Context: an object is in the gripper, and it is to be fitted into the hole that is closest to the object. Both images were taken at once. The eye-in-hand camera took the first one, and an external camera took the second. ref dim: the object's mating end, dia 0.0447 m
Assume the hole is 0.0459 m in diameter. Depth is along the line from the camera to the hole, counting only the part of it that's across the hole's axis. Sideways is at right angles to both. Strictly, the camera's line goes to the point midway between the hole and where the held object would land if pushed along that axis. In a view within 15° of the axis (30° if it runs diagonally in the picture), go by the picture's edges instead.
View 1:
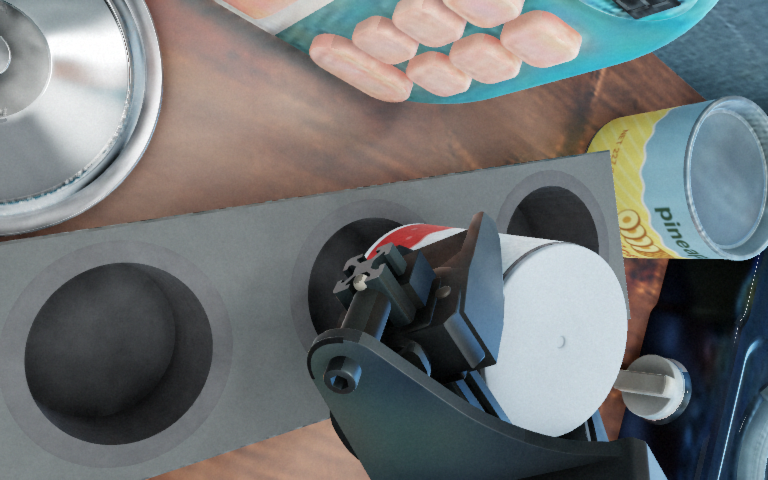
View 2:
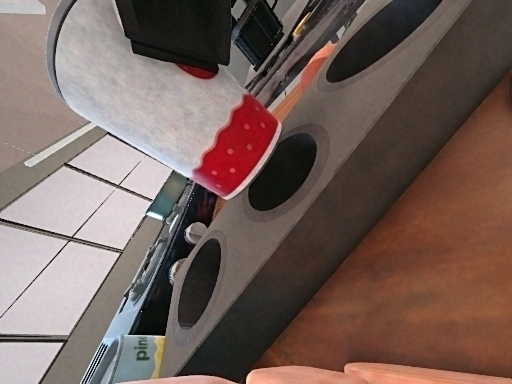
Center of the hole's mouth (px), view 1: (376, 292)
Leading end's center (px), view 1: (412, 298)
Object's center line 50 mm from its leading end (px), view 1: (530, 333)
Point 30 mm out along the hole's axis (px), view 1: (432, 298)
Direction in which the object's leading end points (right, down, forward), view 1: [-0.53, -0.10, 0.85]
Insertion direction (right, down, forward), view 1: [-0.52, 0.01, 0.85]
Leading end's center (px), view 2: (250, 161)
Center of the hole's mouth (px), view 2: (276, 170)
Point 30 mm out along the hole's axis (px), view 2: (228, 133)
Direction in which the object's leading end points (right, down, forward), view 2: [0.77, 0.52, 0.37]
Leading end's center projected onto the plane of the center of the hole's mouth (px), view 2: (270, 176)
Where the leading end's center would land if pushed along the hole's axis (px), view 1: (388, 295)

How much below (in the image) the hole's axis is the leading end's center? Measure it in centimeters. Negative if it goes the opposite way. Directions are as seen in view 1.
0.1

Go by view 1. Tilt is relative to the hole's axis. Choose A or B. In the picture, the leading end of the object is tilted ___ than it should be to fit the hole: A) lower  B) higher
B

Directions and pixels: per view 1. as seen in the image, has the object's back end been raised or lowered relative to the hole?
it's been lowered.

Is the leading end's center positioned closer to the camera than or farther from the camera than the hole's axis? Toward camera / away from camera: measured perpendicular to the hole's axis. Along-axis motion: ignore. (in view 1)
Farther

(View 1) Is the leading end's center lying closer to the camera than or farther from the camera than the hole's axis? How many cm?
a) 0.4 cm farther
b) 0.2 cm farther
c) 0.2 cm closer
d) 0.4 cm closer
a

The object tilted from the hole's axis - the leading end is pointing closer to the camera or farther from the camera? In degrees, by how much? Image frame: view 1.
Closer, 1°

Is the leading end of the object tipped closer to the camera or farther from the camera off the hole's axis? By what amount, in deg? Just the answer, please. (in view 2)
Closer, 6°

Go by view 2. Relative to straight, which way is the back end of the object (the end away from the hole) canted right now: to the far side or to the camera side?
Far side
